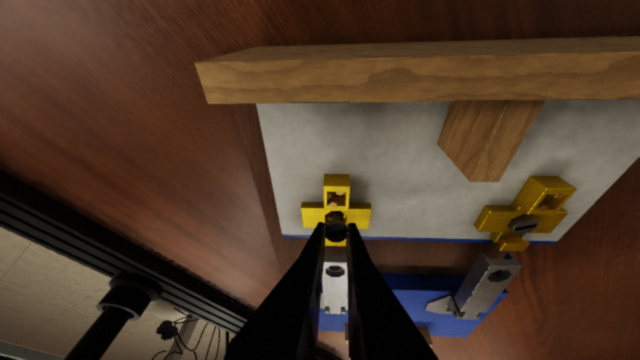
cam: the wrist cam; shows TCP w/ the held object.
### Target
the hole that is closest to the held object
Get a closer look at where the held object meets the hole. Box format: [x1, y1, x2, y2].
[300, 190, 400, 290]
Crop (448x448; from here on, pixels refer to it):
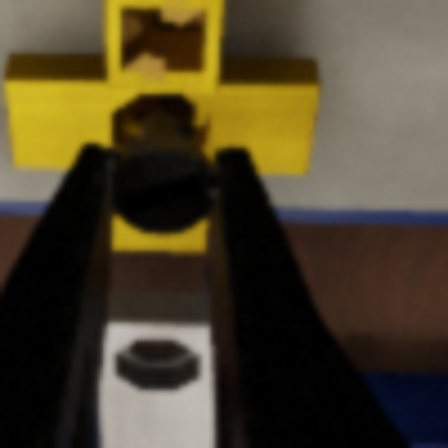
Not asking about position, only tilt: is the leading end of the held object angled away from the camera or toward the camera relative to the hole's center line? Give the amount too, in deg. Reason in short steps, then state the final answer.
If it were straight, the held object would be seen about 46° from end-on
It's seen about 32° from end-on
Its tail end leans 46 - 32 = 14° toward the camera, so its leading end points away from the camera
Final answer: Away, 14°
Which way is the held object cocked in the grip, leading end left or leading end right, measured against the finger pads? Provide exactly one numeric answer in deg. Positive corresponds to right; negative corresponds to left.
-3
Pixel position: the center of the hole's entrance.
[160, 128]
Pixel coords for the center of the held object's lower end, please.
[159, 122]
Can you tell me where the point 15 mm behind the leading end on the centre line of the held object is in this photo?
[162, 179]
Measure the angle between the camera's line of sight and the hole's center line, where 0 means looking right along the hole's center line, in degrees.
46°
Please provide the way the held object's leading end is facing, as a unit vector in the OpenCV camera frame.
[0.05, -0.37, 0.93]
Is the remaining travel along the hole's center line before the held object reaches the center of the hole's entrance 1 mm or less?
Yes
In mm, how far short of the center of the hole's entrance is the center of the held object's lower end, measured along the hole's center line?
0.5 mm
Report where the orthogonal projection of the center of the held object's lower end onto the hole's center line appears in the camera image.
[160, 131]
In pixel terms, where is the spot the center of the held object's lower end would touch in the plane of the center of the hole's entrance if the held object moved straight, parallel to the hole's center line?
[159, 120]
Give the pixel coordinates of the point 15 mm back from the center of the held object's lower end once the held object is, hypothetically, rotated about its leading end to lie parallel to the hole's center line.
[160, 198]
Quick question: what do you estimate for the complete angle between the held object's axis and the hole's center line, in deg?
14°
